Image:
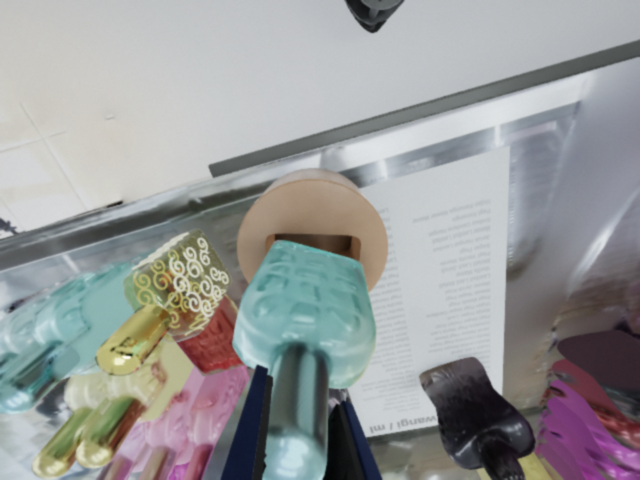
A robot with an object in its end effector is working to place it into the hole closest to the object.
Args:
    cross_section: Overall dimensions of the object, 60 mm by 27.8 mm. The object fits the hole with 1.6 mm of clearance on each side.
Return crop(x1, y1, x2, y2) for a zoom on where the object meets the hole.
crop(140, 120, 500, 480)
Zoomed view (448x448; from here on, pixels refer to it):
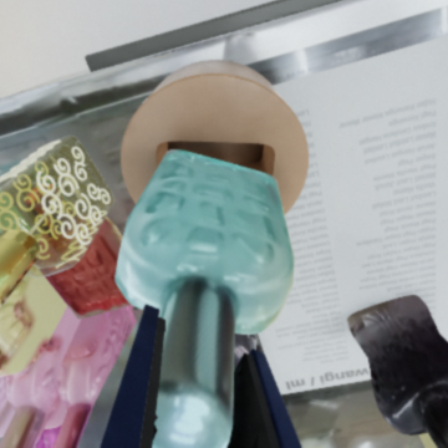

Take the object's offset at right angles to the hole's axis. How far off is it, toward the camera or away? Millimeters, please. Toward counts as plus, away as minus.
-6 mm

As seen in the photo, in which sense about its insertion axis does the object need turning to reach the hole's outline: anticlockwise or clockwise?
anticlockwise

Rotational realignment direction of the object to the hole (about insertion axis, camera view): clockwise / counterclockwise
counterclockwise

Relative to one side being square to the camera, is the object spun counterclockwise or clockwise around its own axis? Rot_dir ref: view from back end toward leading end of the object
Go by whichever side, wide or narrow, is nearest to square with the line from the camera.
clockwise

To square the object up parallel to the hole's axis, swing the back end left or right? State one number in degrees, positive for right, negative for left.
4

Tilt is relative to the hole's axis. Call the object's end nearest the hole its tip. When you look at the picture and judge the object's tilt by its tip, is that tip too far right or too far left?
The tip is too far right.
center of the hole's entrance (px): (215, 168)
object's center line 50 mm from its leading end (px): (208, 245)
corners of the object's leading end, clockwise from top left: (168, 144), (279, 175), (262, 218), (157, 189)
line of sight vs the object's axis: 29 deg
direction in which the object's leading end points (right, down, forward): [0.05, -0.37, 0.93]
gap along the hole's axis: 6 mm
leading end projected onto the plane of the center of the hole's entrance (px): (217, 177)
